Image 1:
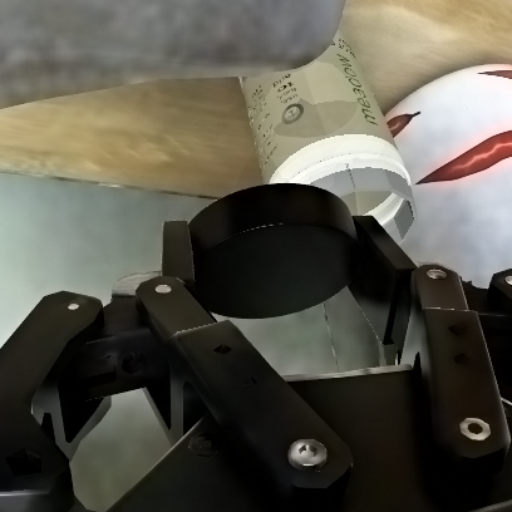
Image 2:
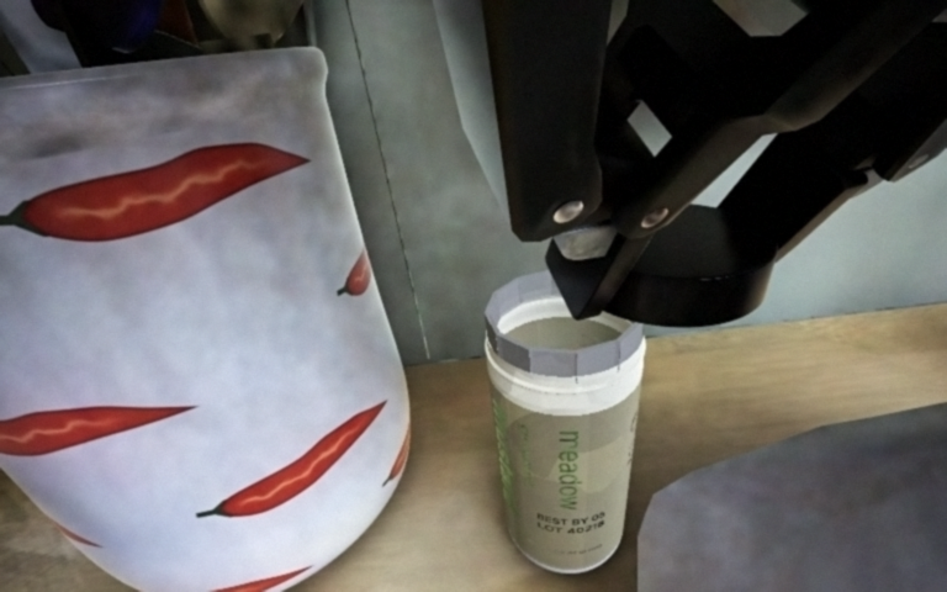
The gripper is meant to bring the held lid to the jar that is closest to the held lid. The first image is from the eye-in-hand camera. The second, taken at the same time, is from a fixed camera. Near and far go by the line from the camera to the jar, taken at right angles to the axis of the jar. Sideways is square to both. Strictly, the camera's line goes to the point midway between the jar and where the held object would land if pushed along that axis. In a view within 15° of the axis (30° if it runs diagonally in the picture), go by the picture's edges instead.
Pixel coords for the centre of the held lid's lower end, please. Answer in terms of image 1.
(267, 239)

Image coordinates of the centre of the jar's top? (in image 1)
(351, 232)

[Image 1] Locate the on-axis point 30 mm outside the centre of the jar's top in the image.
(376, 318)

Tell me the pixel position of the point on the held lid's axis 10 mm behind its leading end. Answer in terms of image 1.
(273, 268)

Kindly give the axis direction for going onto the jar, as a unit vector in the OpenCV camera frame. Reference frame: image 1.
[-0.06, -0.77, 0.64]

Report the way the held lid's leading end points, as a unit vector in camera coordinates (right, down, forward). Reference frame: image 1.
[-0.04, -0.76, 0.65]

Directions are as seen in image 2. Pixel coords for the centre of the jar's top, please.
(561, 305)

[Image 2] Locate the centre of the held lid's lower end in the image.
(661, 276)

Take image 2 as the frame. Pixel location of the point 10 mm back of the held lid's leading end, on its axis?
(666, 244)

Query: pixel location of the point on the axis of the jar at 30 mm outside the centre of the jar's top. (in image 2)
(559, 204)

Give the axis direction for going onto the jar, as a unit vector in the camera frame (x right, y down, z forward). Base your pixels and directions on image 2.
[0.12, 0.85, 0.51]

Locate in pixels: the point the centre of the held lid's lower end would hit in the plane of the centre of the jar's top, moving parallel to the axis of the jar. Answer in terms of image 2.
(660, 288)

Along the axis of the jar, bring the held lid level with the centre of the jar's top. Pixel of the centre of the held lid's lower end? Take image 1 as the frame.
(265, 228)

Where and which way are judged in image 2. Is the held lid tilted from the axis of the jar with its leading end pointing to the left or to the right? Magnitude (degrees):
1 deg left

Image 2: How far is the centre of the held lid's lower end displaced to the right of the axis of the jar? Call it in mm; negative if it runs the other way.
26.9

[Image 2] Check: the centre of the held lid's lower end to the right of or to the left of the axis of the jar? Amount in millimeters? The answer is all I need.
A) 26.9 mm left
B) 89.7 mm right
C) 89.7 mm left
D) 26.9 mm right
D

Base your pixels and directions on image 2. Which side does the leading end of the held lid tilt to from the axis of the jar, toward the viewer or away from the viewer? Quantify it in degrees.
0 deg

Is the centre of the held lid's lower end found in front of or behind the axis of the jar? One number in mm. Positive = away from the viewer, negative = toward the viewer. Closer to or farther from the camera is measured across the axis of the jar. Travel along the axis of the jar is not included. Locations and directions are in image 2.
11.4

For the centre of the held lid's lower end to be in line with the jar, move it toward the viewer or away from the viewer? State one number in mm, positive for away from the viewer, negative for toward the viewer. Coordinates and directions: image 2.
-11.4

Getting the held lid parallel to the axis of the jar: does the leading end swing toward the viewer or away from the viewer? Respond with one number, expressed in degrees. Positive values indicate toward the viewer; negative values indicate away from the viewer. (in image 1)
1

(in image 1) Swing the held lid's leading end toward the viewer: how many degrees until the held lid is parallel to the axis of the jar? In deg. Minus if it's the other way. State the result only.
1

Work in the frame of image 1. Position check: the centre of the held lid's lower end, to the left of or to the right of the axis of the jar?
Left

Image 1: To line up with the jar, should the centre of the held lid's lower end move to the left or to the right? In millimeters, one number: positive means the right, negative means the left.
25.1
